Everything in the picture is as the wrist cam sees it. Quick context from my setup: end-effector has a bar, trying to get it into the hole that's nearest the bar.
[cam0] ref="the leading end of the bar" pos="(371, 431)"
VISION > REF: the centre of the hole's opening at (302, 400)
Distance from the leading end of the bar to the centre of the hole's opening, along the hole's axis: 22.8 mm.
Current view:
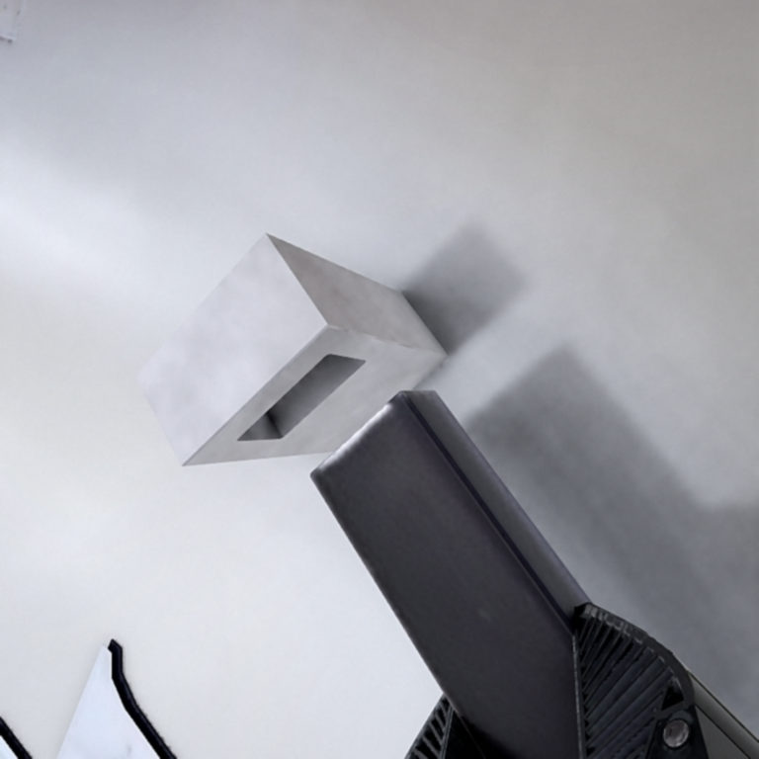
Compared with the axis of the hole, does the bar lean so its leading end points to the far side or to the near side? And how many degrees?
near side, 0.4°

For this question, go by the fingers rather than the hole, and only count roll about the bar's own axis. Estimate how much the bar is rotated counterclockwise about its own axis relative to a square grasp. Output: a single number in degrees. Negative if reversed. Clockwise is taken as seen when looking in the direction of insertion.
-1.3

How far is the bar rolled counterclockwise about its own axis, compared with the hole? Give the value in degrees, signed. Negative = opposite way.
4.4

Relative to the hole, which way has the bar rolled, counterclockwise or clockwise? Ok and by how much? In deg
counterclockwise, 4.4°

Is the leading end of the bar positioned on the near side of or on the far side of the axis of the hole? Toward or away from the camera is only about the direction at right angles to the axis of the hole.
near side

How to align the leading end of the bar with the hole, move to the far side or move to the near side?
far side

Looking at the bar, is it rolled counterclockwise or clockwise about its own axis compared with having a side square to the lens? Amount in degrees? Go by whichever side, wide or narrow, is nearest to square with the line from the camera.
counterclockwise, 27.9°
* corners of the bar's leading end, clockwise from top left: (306, 475), (400, 388), (434, 387), (347, 465)
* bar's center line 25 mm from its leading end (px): (418, 500)
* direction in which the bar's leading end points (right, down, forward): [-0.55, -0.77, 0.32]
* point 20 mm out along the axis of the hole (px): (334, 450)
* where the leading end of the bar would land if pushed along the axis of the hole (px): (332, 372)
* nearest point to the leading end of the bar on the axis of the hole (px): (339, 458)
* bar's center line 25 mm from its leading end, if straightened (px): (417, 500)
